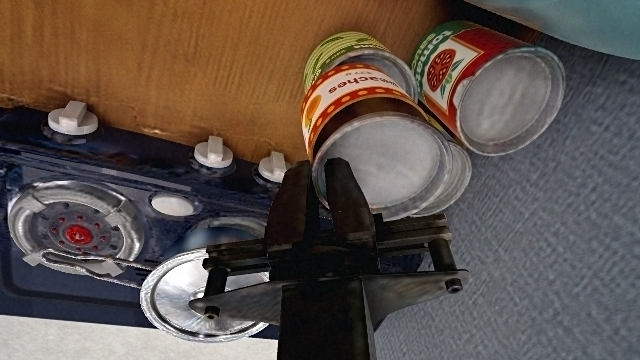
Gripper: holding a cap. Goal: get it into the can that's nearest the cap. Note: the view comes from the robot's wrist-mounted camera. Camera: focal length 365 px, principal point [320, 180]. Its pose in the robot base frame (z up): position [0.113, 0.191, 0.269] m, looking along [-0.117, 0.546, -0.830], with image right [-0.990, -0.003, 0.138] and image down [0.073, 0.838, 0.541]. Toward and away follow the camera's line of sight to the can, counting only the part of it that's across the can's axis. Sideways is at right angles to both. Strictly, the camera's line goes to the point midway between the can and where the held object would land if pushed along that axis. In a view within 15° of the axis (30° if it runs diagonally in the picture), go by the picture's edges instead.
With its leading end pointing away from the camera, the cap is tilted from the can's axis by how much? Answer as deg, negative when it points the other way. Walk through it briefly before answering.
Leading end at [379, 163]
10 mm back along its center line: [382, 177]
If it were straight, that would be at [384, 174]
The difference has a component of 1.4 px farther from the camera
At about 1.7 px/mm, that's 1.4 / 1.7 = 0.8 mm
Its tail end leans asin(0.8 / 10) = 5° that way, so its leading end points closer to the camera
=> -5
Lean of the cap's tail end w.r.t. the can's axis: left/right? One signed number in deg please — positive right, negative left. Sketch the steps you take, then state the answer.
Leading end at [379, 163]
10 mm back along its center line: [382, 177]
If it were straight, that would be at [384, 174]
The difference has a component of 3.4 px left
At about 2.15 px/mm, that's 3.4 / 2.15 = 1.6 mm
Its tail end leans asin(1.6 / 10) = 9° that way, so its leading end points right
=> -9
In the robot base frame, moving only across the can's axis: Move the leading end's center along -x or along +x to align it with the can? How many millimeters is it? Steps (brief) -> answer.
Move right ≈ -0.5 mm, along [-0.88, -0.48, 0.00]
Move farther from the camera ≈ -0.4 mm, along [-0.48, 0.88, 0.00]
x: -0.5 × -0.88 + -0.4 × -0.48 = 0.6 mm
=> +x, 0.6 mm
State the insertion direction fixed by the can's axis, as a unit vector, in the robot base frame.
[0.00, 0.00, -1.00]
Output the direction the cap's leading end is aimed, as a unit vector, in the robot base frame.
[-0.10, -0.15, -0.98]
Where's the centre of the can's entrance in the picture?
[373, 154]
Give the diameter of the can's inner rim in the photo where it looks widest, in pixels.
124 px
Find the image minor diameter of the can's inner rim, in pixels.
103 px
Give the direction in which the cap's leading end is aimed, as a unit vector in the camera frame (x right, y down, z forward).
[-0.04, -0.66, 0.75]
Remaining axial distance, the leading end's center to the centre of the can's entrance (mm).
9.1 mm
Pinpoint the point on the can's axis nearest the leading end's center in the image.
[377, 163]
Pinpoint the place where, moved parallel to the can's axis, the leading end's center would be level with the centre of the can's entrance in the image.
[374, 154]
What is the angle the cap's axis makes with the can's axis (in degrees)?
10°
